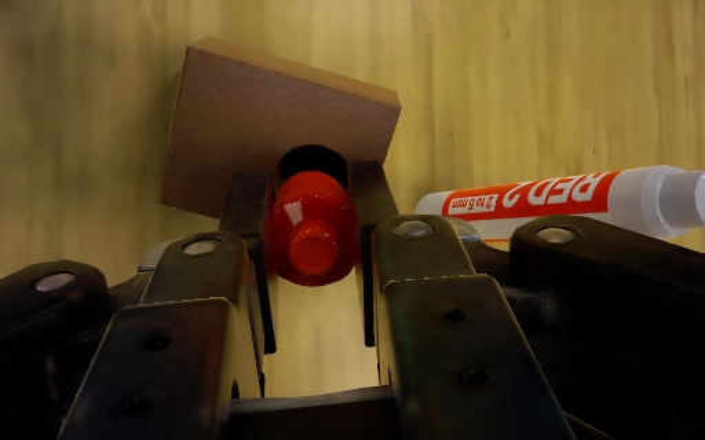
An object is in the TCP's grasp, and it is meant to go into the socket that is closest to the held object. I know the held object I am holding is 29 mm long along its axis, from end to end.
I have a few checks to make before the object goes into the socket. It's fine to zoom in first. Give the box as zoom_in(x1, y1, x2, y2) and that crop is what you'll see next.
zoom_in(220, 100, 420, 300)
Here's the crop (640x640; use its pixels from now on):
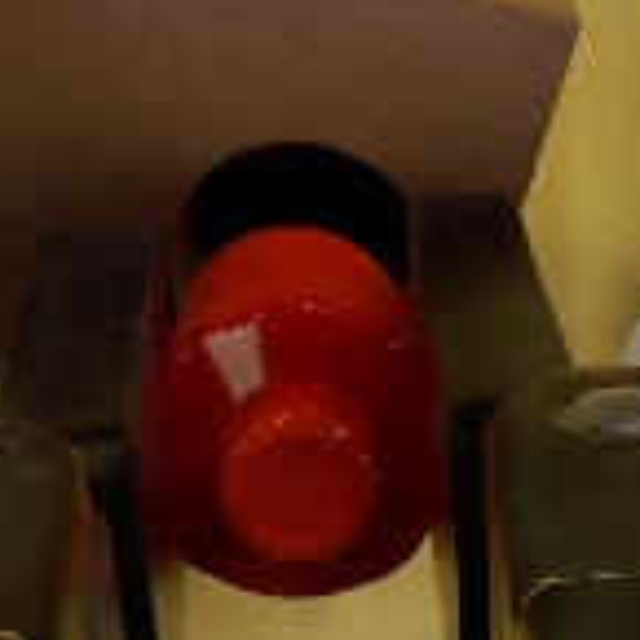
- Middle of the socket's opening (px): (298, 267)
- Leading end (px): (292, 335)
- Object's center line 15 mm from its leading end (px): (295, 408)
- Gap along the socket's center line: 3 mm
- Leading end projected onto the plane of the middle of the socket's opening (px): (296, 318)
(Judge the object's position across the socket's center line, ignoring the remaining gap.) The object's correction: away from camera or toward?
Toward the camera.
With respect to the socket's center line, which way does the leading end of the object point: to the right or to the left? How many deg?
Left, 4°
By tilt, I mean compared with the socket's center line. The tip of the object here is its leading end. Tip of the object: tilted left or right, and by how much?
Left by 4°
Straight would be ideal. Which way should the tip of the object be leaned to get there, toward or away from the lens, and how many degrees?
Toward the lens, 4°
